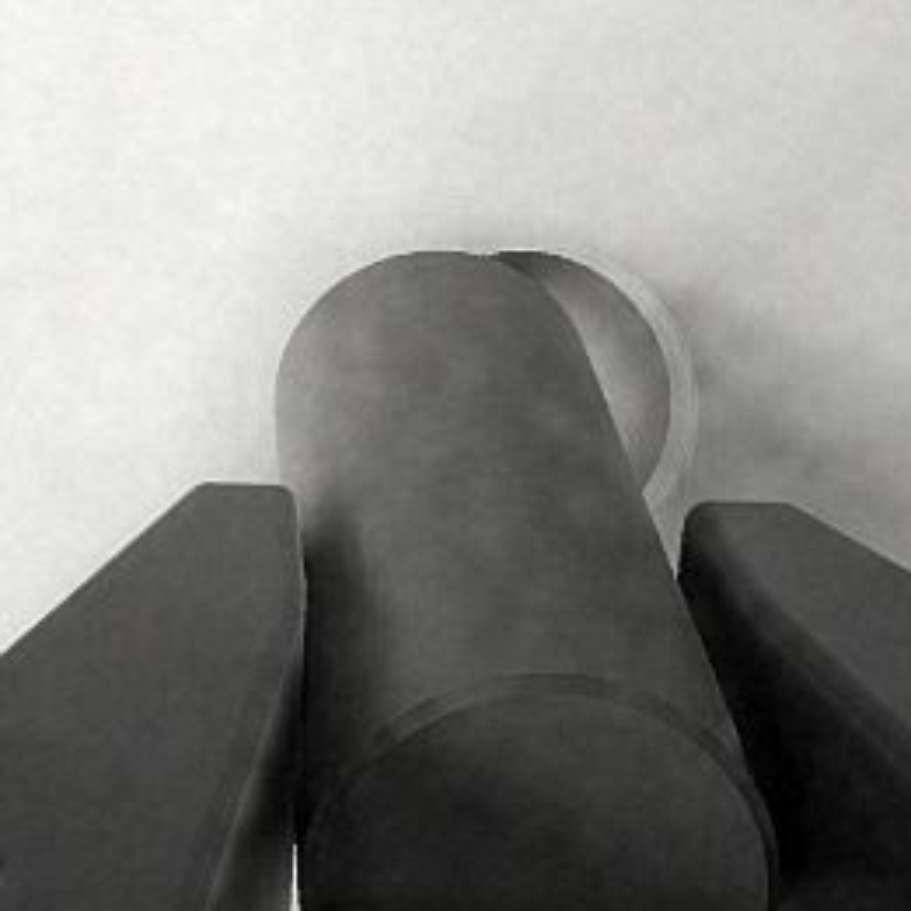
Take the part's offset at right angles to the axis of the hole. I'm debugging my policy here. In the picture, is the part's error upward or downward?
Upward
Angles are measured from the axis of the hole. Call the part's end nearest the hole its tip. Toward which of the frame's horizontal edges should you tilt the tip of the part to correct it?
Toward the bottom edge
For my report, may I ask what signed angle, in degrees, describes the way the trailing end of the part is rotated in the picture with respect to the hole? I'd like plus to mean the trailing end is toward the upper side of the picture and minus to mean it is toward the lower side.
-17°
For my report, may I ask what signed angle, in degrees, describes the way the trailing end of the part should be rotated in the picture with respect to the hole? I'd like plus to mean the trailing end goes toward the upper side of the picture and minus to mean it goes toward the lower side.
+17°
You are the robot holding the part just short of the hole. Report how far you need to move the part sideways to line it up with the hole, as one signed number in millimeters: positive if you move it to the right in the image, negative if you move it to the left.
+6.0 mm
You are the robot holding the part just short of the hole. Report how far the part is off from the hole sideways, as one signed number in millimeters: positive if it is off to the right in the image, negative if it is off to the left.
-6.0 mm
